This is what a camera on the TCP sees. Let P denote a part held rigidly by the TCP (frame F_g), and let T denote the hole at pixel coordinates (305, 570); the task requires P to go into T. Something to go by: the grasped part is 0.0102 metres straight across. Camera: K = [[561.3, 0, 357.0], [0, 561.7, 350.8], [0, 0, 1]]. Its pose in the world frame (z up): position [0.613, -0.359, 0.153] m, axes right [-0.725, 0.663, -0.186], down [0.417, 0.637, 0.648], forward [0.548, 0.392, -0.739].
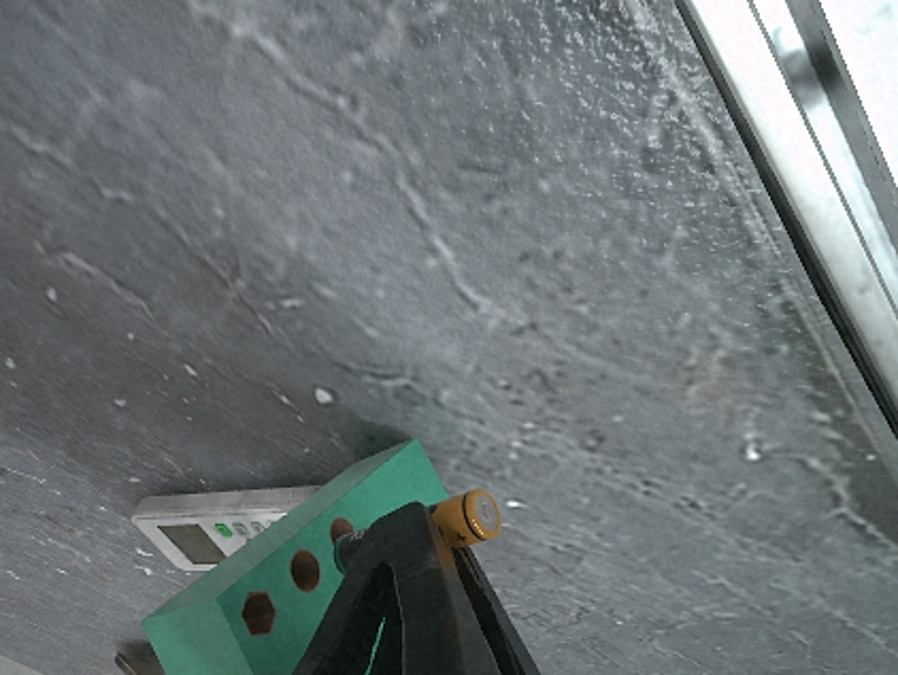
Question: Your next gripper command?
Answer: Tilt the part's rear end 5° away from the camera, pivoting on its leading end. Shift the part 7.1 mm away from the camera. Then guide it straight in.
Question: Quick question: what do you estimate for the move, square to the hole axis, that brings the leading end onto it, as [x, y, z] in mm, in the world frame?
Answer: [0.0, 5.7, -4.2]
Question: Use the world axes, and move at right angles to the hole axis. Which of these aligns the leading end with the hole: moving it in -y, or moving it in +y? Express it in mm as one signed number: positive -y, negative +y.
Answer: -5.7
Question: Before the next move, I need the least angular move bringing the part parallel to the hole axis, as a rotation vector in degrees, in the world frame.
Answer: [0, -3, -4]
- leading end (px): [346, 556]
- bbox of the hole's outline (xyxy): [291, 550, 319, 591]
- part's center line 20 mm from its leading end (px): [403, 538]
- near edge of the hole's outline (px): [291, 574]
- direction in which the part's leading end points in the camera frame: [-0.67, 0.43, 0.61]
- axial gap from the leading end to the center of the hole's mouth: 22.8 mm
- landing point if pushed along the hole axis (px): [287, 575]
